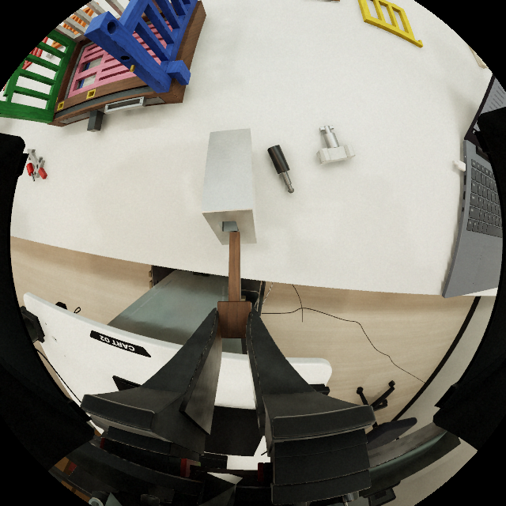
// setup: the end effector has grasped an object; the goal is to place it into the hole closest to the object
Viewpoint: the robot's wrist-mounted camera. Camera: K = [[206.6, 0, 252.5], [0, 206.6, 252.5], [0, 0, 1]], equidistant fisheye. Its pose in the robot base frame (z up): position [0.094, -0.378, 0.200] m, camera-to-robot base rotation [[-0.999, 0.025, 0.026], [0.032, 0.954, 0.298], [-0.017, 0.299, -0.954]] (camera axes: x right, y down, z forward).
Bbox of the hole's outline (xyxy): [217, 220, 238, 231]
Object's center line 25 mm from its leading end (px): [234, 274]
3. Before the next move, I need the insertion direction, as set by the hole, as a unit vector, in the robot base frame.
[0.01, -0.84, -0.54]
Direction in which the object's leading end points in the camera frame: [-0.02, -0.96, 0.27]
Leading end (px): [235, 233]
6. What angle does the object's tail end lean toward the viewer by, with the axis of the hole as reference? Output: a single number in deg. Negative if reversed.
0
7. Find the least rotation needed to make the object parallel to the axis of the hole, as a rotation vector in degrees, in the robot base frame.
[0, 0, 0]
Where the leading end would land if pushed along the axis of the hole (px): [235, 231]
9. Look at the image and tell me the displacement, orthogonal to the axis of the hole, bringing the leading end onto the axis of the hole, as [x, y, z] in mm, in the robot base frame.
[2.7, -4.5, 7.0]
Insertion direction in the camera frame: [-0.03, -0.96, 0.27]
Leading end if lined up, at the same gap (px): [228, 228]
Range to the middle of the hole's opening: 11.6 cm
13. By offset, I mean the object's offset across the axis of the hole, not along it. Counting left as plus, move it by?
3.7 mm
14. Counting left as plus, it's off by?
-3.7 mm
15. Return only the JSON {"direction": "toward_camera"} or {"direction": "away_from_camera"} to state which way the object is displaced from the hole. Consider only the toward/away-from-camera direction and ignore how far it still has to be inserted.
{"direction": "away_from_camera"}
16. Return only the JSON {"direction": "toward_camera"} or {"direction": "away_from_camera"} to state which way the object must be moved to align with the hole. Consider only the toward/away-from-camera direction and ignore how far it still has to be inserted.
{"direction": "toward_camera"}
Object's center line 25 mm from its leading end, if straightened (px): [235, 274]
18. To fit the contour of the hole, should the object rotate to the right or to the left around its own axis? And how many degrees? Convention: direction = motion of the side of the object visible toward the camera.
Unclear from this view: probably between 25° left and 2° right. A closer look or another angle would help.
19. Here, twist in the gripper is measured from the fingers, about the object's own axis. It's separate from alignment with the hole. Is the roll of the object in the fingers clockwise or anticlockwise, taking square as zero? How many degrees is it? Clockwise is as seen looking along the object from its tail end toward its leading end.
Can't tell exactly from this view: probably between 13° clockwise and 15° anticlockwise. I'd look again from closer, or from another side.
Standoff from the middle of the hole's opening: 0.9 mm
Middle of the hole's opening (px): [228, 226]
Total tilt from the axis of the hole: 1°
